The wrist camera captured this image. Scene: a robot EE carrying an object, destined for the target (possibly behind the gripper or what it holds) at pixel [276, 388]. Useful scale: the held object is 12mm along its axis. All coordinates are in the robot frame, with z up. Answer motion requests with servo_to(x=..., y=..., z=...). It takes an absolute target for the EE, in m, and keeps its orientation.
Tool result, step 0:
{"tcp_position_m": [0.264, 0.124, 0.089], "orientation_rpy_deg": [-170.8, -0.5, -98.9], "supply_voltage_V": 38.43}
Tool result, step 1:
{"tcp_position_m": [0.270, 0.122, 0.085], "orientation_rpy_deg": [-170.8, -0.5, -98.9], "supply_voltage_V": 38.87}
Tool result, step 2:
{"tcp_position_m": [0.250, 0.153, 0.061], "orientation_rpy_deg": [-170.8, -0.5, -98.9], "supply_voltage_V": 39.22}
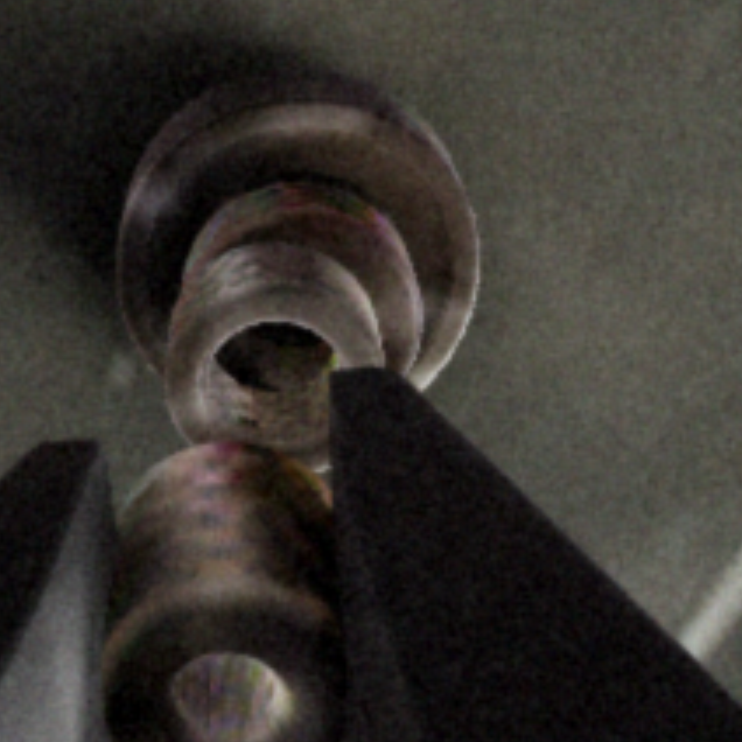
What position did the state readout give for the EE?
[0.250, 0.153, 0.061]
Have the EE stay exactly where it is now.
servo_to(x=0.250, y=0.153, z=0.061)
